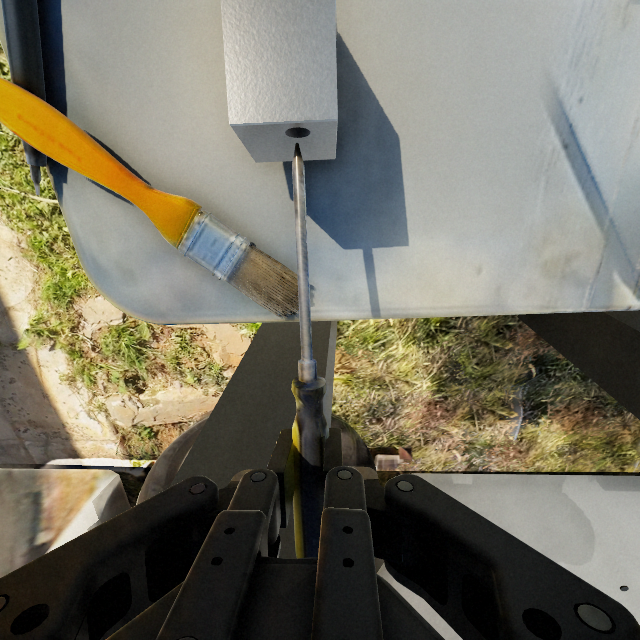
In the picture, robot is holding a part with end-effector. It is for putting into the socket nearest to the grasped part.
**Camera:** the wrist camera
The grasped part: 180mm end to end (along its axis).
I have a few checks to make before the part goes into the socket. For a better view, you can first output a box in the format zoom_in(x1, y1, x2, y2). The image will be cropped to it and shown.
zoom_in(220, 110, 340, 230)
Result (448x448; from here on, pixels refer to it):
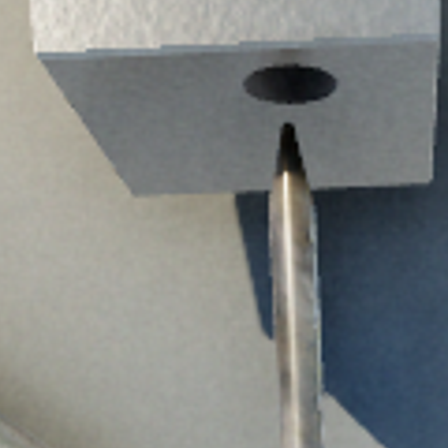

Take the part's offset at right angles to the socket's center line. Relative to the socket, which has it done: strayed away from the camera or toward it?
away

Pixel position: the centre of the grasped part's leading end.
[287, 124]

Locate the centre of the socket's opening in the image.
[290, 85]

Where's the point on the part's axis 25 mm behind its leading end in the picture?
[298, 382]

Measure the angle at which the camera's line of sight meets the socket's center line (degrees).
69 degrees

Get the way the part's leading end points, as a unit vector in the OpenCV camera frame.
[-0.03, -0.99, -0.17]

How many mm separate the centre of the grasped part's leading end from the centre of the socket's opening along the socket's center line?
2 mm

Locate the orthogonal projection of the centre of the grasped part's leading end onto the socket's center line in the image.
[291, 102]

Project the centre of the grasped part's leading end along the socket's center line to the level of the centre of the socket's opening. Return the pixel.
[287, 107]

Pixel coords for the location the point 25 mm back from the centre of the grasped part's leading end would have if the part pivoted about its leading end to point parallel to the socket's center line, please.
[298, 381]

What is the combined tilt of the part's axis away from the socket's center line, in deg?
1 degree
